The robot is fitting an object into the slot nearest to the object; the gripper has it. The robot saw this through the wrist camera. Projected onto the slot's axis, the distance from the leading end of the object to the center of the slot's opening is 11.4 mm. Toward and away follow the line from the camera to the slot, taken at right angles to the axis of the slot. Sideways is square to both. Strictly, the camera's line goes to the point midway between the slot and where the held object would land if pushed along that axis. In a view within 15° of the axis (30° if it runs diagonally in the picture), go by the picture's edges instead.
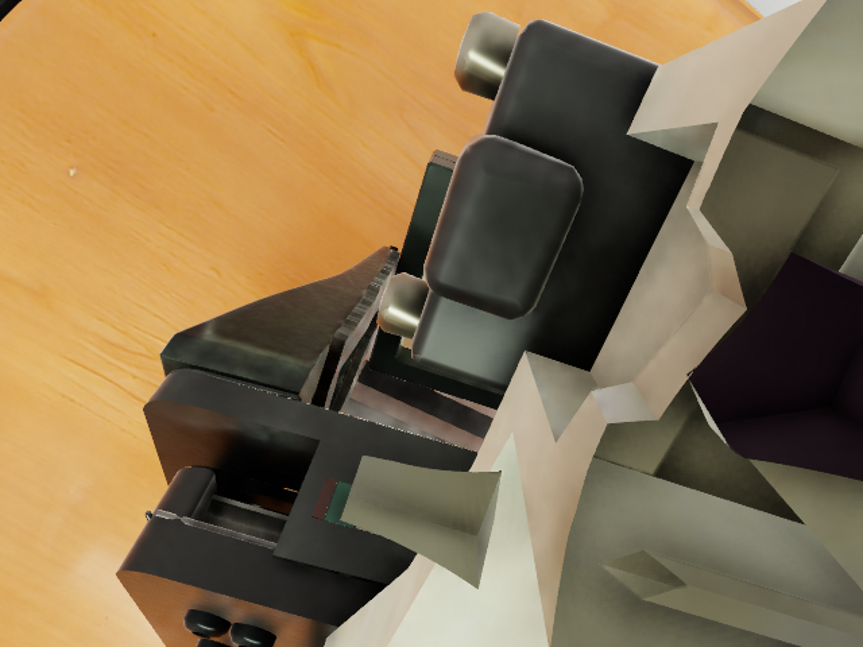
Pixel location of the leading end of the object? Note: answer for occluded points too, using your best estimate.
(469, 388)
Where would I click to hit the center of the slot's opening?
(454, 412)
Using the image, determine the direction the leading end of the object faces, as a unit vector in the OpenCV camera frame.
[-0.29, 0.78, 0.56]
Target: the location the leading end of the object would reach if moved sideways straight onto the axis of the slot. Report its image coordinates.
(470, 388)
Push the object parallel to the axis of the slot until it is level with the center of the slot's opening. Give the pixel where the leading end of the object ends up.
(453, 413)
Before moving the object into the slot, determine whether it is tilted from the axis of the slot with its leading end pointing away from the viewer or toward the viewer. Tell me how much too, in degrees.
away, 12°
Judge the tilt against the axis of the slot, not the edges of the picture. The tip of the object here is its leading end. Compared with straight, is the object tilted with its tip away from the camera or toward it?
It's tilted with its tip away from the camera.
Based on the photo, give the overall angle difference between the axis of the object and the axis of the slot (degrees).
13°
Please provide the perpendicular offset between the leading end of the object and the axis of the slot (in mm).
0.6 mm
